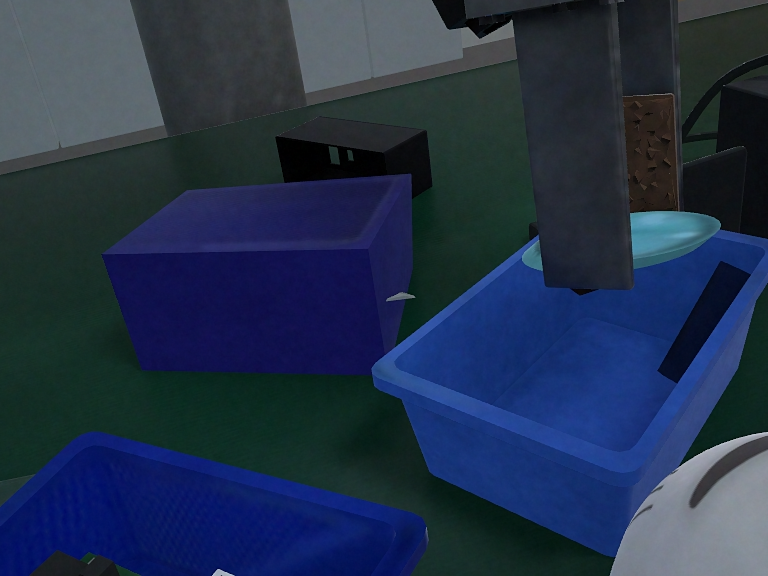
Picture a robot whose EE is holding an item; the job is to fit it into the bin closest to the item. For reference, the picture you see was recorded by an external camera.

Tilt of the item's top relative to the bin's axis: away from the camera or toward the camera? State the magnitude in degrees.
away, 11°
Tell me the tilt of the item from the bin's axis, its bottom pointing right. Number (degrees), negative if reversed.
6
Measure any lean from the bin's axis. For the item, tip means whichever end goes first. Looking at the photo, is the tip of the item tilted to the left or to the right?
To the right.
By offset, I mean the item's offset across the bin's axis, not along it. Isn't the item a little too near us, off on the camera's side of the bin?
No
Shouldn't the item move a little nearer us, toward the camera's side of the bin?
Yes
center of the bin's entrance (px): (597,305)
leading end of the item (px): (613,246)
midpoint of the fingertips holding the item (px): (619,252)
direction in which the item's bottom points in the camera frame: [0.18, 0.94, 0.29]
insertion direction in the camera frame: [0.13, 0.86, 0.49]
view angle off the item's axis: 73°
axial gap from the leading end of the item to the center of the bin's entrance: 22.5 mm
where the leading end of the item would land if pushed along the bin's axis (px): (612,303)
